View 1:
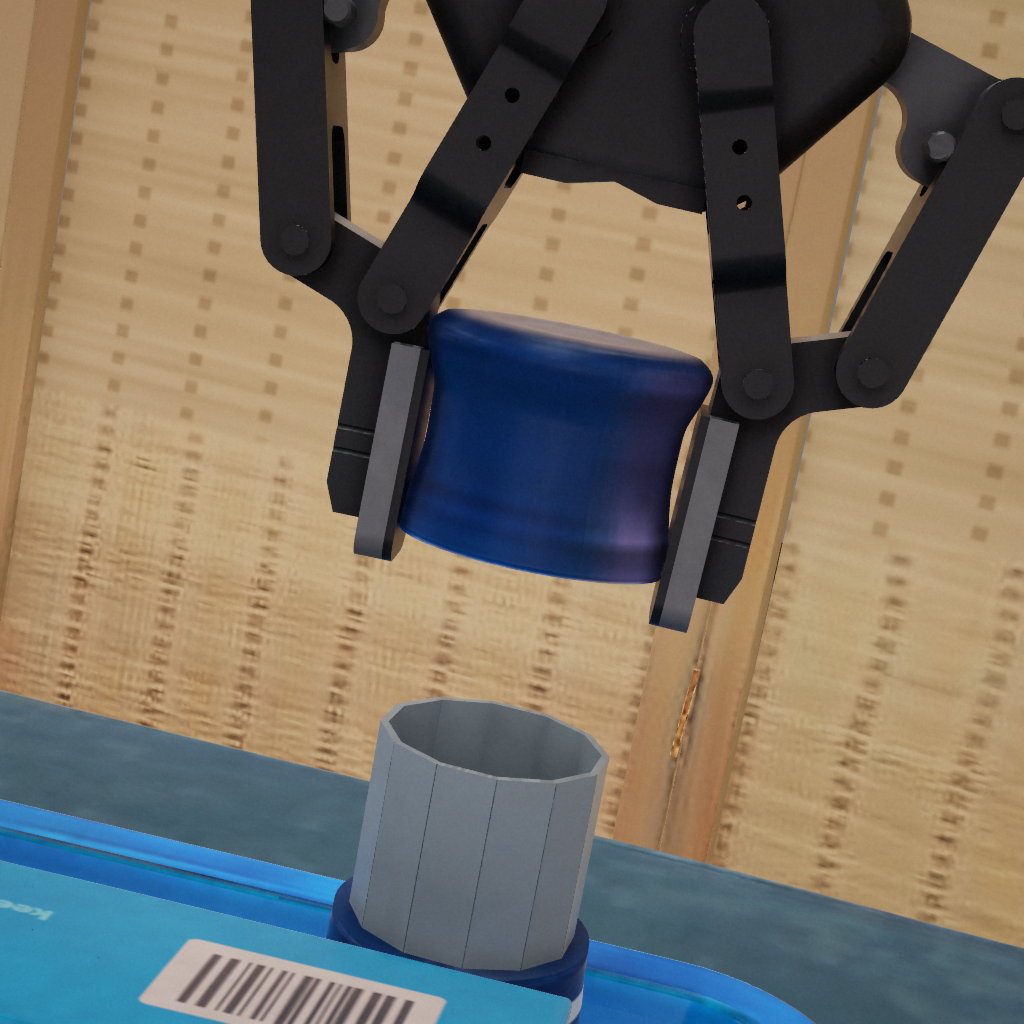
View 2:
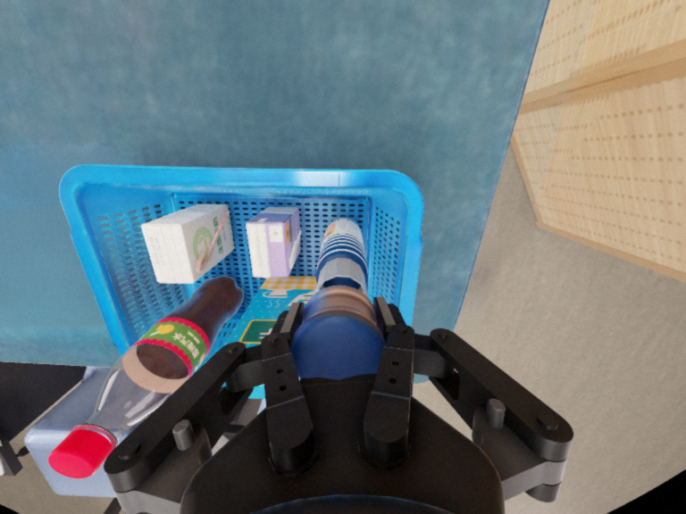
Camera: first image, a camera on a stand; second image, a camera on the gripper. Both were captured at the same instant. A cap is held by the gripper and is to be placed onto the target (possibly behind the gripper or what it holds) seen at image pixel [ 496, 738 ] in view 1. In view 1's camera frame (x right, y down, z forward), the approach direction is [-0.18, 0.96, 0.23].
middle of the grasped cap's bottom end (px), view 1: (531, 548)
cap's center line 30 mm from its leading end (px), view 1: (564, 380)
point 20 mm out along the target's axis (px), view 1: (516, 630)
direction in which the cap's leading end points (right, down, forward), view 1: [-0.19, 0.97, 0.15]
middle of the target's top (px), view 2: (341, 298)
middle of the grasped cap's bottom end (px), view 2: (339, 319)
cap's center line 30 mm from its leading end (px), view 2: (338, 348)
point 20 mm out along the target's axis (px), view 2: (340, 313)
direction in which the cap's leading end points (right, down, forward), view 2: [0.01, -0.29, 0.96]
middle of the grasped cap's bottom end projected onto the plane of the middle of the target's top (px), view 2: (340, 292)
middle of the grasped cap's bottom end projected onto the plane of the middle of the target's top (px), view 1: (497, 729)

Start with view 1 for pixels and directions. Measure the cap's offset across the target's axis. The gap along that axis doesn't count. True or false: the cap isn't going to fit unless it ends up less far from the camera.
True

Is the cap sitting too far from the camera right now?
Yes

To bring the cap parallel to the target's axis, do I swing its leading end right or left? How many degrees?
right, 1°

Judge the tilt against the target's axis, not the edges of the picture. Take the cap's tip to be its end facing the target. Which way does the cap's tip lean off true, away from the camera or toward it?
Toward
